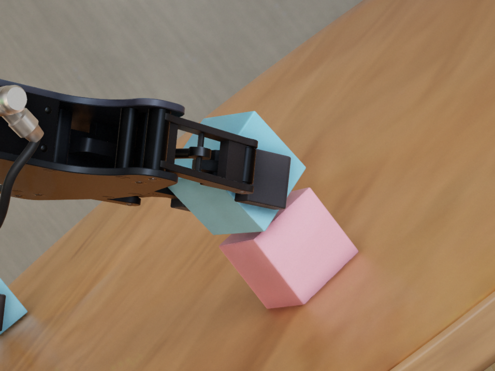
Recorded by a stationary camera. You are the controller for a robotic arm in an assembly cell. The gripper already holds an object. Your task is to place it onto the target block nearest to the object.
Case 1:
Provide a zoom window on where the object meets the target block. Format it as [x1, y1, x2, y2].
[140, 90, 360, 310]
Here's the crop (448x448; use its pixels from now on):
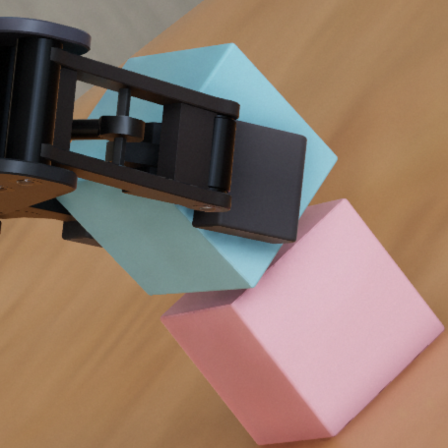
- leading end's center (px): (243, 228)
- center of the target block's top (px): (250, 257)
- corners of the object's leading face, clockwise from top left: (233, 169), (340, 158), (255, 289), (148, 297)
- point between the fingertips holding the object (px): (204, 193)
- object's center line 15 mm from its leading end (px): (190, 171)
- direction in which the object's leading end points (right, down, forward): [0.62, 0.66, 0.43]
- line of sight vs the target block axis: 78°
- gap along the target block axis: 6.4 mm
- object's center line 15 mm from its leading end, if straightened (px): (192, 161)
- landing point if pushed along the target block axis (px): (265, 256)

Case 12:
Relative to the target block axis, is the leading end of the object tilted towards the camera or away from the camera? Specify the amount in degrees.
14° away

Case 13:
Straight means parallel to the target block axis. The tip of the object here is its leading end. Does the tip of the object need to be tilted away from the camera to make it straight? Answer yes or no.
no

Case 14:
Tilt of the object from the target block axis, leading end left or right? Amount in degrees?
5° right

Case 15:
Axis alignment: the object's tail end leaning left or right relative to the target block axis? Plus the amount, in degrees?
5° left

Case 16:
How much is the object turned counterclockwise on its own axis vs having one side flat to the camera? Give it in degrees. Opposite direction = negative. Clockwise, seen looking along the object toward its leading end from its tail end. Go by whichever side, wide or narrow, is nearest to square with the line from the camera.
29

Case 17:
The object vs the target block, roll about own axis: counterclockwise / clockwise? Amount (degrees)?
7° counterclockwise

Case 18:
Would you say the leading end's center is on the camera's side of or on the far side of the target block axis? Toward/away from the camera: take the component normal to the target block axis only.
camera's side
